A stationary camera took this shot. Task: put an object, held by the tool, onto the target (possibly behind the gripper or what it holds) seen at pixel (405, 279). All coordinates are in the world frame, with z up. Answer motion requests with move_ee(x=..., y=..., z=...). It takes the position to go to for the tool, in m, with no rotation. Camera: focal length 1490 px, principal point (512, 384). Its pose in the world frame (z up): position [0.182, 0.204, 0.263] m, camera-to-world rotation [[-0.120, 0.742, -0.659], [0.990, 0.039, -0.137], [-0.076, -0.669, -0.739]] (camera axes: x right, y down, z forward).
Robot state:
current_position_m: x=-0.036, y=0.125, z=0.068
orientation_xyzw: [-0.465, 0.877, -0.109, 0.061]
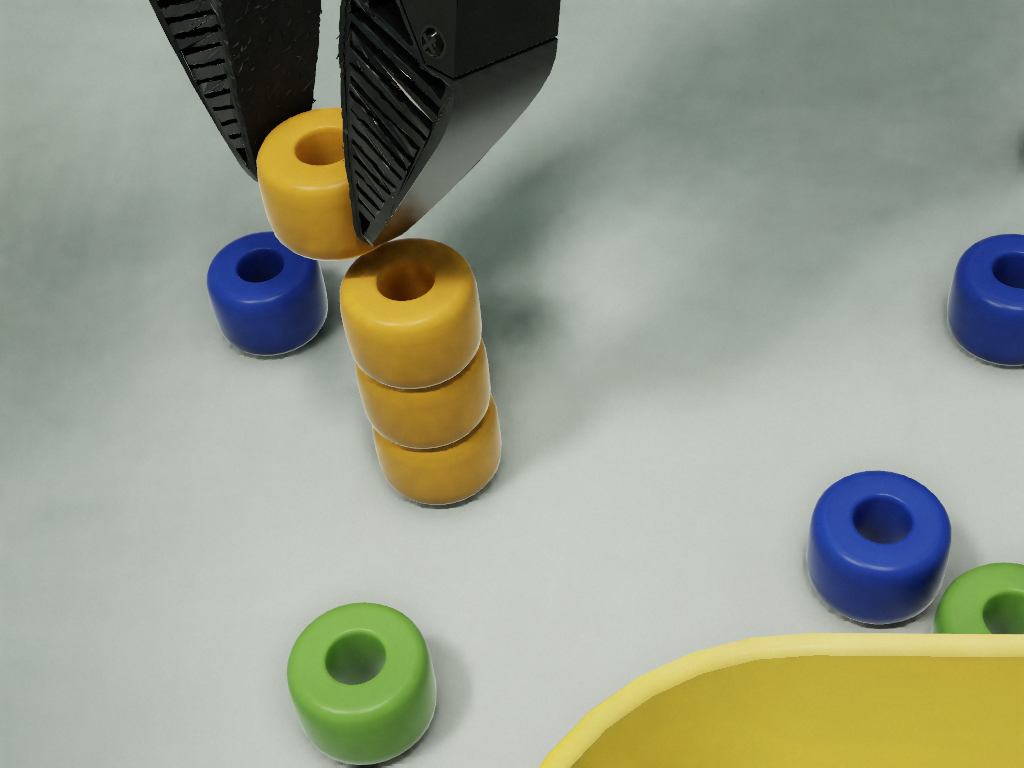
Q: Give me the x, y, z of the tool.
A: x=-0.036, y=0.125, z=0.068

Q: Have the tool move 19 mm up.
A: move_ee(x=-0.036, y=0.125, z=0.087)
